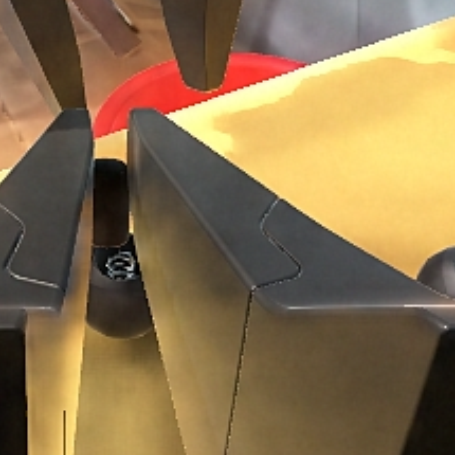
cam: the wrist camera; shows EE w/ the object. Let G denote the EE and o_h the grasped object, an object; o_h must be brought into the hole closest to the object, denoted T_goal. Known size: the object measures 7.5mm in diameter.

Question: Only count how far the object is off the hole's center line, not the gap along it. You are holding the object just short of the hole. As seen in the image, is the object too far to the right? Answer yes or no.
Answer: No
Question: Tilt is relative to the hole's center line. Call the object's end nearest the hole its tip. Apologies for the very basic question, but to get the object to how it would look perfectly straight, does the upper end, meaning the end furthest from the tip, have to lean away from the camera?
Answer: No
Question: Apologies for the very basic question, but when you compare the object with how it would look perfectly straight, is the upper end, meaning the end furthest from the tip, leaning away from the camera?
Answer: Yes
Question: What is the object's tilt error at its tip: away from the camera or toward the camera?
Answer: The tip is off by 23° toward the camera.
